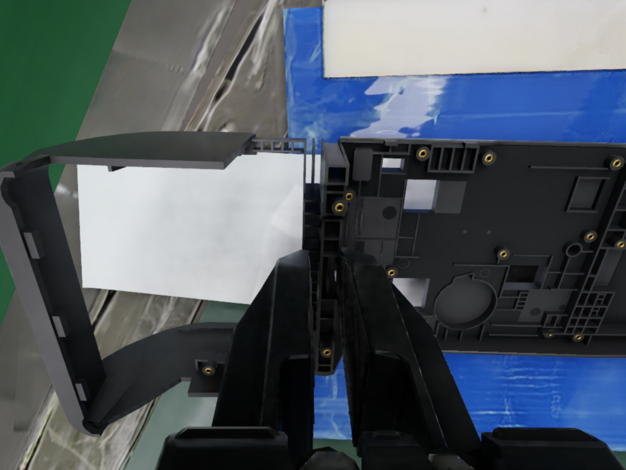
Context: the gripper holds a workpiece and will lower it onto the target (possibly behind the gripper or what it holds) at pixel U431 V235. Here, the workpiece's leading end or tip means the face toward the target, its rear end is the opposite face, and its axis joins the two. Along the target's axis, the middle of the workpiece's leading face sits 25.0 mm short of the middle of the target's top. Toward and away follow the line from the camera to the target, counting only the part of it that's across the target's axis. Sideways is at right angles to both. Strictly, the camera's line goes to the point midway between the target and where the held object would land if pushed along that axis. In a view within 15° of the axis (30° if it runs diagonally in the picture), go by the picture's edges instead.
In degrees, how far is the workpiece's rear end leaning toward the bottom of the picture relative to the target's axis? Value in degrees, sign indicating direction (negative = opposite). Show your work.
Leading end at [449, 246]
30 mm back along its center line: [488, 295]
If it were straight, that would be at [484, 263]
The difference has a component of 27.2 px toward the bottom of the picture
At about 3.69 px/mm, that's 27.2 / 3.69 = 7.4 mm
Its rear end leans asin(7.4 / 30) = 14° that way, so its leading end points toward the top of the picture
=> 14
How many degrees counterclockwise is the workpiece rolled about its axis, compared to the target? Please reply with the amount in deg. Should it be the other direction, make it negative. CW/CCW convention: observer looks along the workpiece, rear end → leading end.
-1
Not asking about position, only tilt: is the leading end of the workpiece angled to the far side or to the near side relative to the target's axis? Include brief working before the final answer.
Leading end at [449, 246]
30 mm back along its center line: [488, 295]
If it were straight, that would be at [484, 263]
The difference has a component of 22.7 px to the far side
At about 3.71 px/mm, that's 22.7 / 3.71 = 6.1 mm
Its rear end leans asin(6.1 / 30) = 12° that way, so its leading end points to the near side
=> near side
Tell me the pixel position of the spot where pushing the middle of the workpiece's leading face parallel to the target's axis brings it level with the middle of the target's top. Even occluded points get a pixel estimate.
[430, 237]
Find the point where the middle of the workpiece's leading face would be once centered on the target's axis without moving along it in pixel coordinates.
[449, 244]
